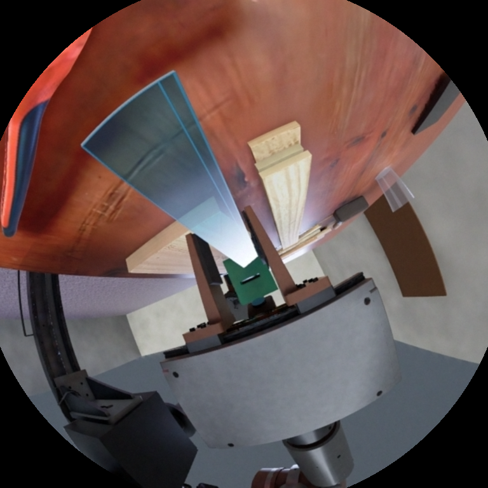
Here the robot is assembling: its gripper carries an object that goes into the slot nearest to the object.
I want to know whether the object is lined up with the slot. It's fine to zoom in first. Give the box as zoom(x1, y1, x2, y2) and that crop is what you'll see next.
zoom(190, 220, 290, 320)
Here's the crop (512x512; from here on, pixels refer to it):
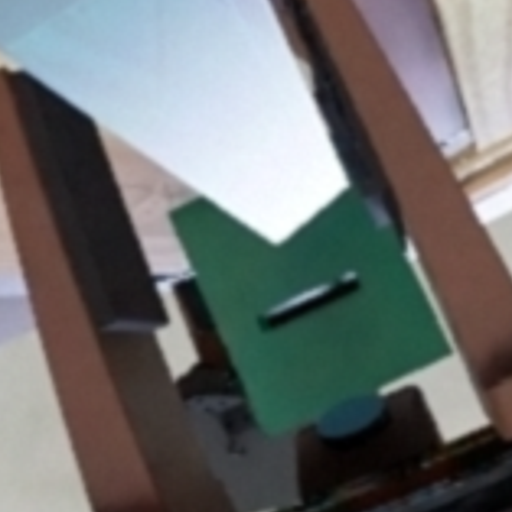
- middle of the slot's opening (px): (308, 302)
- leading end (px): (311, 213)
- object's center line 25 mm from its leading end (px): (303, 203)
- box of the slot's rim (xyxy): [255, 271, 361, 333]
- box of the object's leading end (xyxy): [276, 183, 347, 243]
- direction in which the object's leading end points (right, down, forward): [0.14, 0.22, 0.96]
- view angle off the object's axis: 10°
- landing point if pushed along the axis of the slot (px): (312, 214)

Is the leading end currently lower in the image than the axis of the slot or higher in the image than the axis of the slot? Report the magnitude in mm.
32 mm higher

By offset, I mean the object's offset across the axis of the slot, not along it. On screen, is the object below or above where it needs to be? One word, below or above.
above

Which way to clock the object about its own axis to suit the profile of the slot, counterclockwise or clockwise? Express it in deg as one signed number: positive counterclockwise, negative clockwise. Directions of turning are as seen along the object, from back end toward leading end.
-15

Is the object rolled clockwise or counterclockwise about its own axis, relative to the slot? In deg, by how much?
15° counterclockwise

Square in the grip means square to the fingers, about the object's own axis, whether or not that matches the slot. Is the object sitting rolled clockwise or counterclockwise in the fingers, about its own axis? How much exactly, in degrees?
17° counterclockwise
